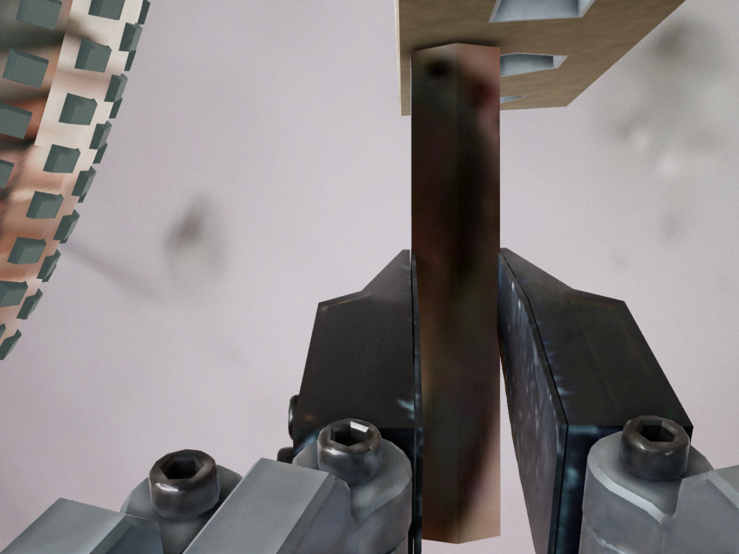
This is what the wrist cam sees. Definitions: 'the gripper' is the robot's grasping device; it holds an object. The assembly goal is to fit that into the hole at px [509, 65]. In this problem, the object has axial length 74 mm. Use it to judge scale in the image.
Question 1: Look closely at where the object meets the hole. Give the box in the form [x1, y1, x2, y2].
[320, 0, 720, 400]
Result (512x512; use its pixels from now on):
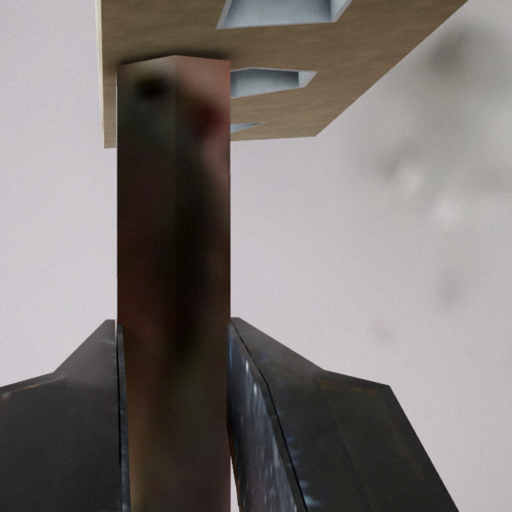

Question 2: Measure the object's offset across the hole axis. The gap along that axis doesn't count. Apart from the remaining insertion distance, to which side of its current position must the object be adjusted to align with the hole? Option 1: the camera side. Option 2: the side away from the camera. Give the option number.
2

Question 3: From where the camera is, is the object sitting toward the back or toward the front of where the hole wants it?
front

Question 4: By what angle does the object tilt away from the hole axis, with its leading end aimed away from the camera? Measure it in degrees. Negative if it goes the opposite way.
2

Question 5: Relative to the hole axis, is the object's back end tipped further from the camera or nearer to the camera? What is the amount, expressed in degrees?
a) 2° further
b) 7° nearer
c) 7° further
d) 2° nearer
d
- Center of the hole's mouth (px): (242,83)
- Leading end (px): (171,71)
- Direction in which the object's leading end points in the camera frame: [-0.04, -1.00, 0.01]
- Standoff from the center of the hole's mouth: 0.8 mm
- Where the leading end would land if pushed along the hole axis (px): (171,65)
